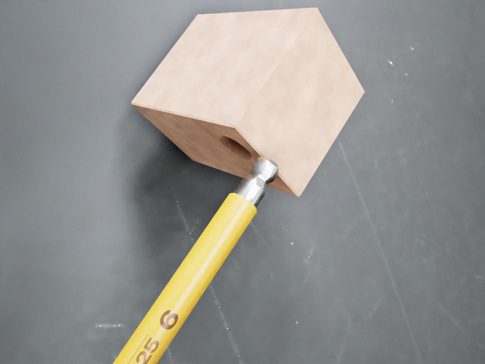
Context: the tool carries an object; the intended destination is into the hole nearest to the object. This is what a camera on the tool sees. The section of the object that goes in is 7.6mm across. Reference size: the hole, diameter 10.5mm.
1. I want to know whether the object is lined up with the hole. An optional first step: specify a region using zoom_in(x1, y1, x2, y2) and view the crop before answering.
zoom_in(170, 110, 340, 280)
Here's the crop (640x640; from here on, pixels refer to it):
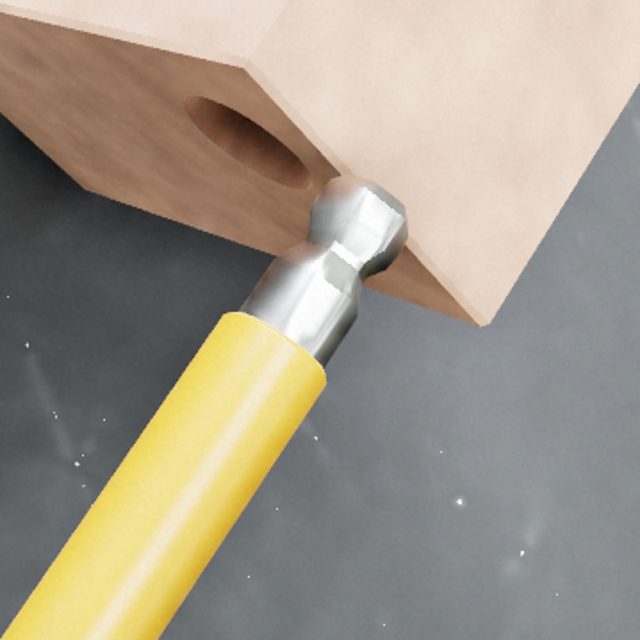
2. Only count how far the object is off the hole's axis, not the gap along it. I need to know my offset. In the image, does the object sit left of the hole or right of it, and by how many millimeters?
Right of it, 9.0 mm
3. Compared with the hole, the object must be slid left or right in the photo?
Left
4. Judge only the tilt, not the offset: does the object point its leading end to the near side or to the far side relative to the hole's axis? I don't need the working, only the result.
Far side
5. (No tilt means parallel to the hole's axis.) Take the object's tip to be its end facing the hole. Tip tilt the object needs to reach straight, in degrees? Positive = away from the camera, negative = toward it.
-2°
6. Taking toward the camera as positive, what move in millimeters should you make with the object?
-9.0 mm
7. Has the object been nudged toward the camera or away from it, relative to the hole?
Toward it
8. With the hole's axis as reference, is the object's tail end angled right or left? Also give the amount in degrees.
Left, 1°
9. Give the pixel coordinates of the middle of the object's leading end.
(378, 196)
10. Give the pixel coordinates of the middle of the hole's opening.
(247, 143)
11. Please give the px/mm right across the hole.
14.7
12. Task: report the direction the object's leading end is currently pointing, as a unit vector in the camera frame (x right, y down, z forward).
[0.55, -0.80, 0.25]
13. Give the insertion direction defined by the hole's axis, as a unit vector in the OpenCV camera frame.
[0.54, -0.81, 0.22]
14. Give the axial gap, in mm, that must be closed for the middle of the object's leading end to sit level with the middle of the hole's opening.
0.7 mm
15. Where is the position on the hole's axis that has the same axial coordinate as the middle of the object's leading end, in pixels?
(242, 151)
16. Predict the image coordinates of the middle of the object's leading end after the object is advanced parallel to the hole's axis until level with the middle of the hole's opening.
(383, 188)
